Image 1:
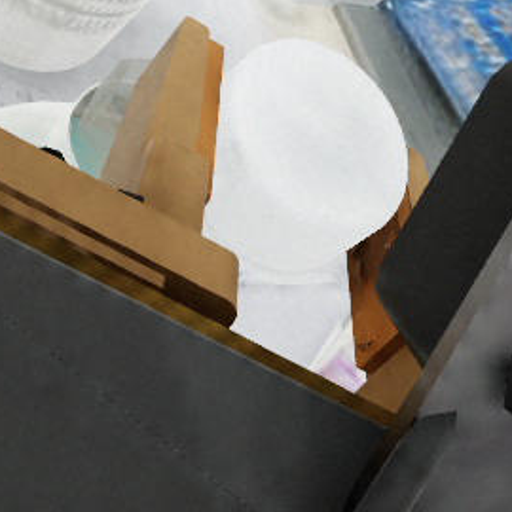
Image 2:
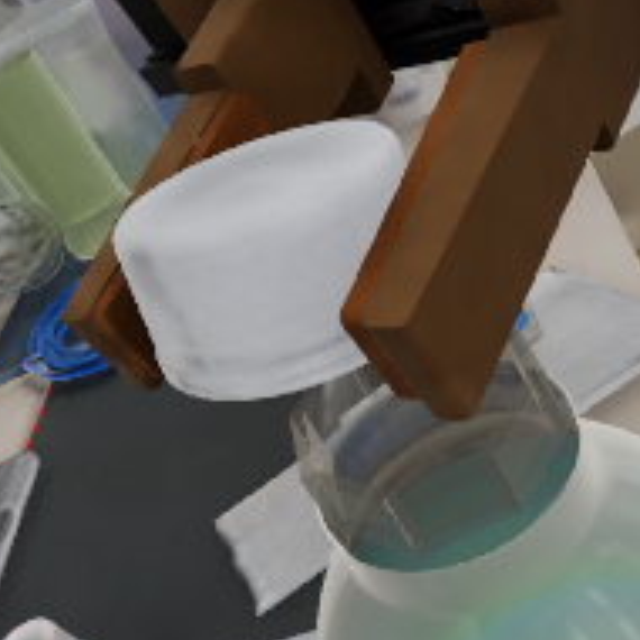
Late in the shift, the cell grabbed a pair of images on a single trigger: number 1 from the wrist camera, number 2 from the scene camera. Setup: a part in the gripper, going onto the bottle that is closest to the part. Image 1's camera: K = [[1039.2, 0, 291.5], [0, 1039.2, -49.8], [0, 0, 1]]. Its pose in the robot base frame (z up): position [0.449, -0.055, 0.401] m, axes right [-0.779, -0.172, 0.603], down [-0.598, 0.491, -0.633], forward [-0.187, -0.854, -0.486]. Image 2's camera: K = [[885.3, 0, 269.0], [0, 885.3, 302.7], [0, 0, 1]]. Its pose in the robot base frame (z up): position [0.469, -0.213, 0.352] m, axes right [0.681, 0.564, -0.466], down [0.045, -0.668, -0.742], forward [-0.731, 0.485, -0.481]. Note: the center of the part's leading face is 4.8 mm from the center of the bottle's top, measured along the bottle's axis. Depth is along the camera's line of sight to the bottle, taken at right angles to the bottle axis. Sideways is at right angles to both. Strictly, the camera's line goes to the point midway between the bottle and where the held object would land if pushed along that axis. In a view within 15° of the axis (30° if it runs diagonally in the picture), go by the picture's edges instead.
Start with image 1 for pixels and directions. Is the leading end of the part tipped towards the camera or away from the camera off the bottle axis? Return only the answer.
away
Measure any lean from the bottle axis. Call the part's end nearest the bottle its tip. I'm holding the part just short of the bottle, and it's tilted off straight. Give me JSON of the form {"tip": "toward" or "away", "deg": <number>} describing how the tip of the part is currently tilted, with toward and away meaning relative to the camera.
{"tip": "away", "deg": 11}
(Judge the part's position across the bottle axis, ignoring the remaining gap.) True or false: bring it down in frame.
False
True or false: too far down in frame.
True
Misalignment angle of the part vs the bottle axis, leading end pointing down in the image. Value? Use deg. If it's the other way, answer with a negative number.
-2
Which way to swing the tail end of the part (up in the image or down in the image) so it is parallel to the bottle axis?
up
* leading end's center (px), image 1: [264, 176]
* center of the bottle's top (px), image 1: [176, 122]
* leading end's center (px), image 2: [301, 317]
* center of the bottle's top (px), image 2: [407, 393]
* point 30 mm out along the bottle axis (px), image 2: [253, 119]
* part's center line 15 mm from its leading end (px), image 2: [252, 184]
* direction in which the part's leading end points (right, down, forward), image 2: [0.33, 0.86, 0.39]
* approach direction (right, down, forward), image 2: [0.47, 0.74, 0.48]
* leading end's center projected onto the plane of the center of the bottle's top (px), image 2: [321, 350]
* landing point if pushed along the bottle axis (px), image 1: [245, 193]
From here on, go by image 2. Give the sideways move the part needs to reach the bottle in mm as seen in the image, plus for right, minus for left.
+5.1 mm
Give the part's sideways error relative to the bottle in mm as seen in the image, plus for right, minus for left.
-5.1 mm
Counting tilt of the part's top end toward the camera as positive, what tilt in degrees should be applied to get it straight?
6°
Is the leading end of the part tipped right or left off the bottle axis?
left
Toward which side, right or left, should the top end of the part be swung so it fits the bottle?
left
